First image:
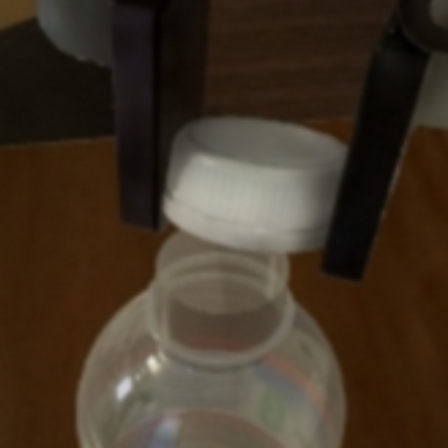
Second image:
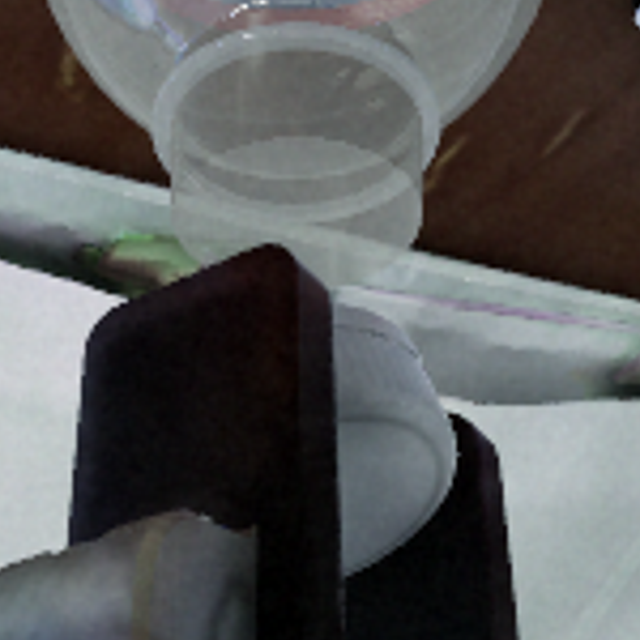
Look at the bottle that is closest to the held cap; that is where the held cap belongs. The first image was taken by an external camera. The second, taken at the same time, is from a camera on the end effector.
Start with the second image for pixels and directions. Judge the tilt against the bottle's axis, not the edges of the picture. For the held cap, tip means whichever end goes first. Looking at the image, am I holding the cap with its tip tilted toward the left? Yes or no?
Yes

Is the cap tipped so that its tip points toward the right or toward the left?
Its tip points toward the left.

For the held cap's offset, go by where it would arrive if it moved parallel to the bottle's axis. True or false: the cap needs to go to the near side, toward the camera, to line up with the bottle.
True

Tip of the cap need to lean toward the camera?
Yes

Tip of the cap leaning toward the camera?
No

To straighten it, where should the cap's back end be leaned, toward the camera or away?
It should be leaned away from the camera.

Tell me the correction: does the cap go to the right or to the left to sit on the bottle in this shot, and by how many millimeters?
To the right, 1.8 millimeters

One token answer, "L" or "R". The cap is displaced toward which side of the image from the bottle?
L
